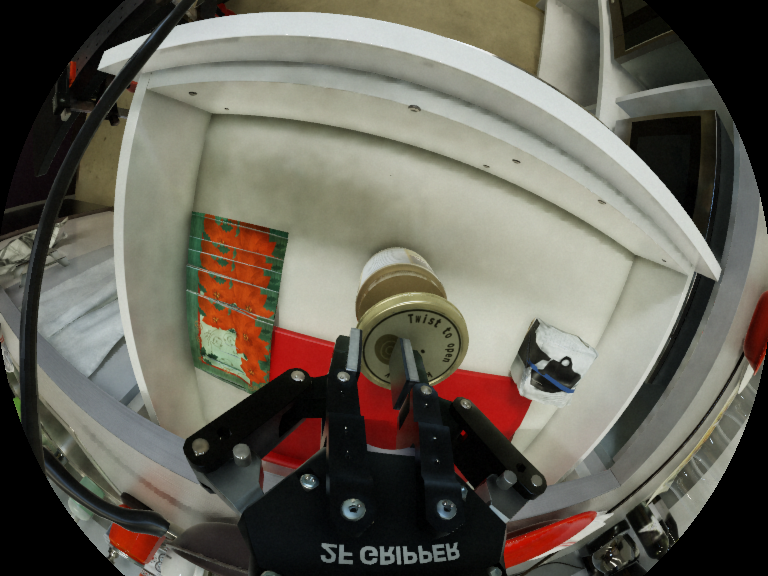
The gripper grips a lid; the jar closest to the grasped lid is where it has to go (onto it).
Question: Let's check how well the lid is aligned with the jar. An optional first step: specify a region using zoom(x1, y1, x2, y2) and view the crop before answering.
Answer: zoom(330, 230, 510, 410)
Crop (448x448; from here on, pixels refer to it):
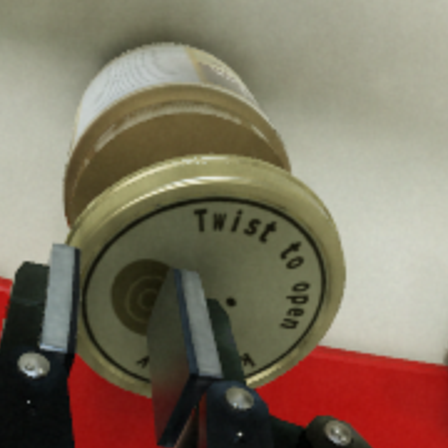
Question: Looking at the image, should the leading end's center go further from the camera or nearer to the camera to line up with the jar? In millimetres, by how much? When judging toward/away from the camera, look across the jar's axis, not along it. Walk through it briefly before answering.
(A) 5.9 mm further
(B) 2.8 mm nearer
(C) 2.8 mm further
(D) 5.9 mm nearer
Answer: Leading end at (201, 282), jar at (184, 221)
Gap along the axis ≈ 30.1 mm
Pushed straight on, it lands at (189, 229)
Its miss has a component of 8.6 px further from the camera
Scale that way ≈ 3.04 px/mm
Offset = 8.6 / 3.04 = 2.8 mm
Answer: B
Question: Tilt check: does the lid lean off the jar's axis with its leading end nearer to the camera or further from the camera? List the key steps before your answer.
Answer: If it were straight, the lid would be seen about 32° from end-on
It's seen about 39° from end-on
Its tail end leans 39 - 32 = 7° further from the camera, so its leading end points nearer to the camera
Answer: nearer
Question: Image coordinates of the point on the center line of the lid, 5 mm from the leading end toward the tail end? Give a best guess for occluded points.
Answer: (204, 295)
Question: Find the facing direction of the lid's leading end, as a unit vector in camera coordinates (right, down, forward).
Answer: [-0.05, -0.43, 0.90]
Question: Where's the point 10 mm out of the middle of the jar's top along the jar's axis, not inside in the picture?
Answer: (187, 237)
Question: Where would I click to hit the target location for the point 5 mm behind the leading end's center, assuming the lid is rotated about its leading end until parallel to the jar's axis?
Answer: (203, 293)
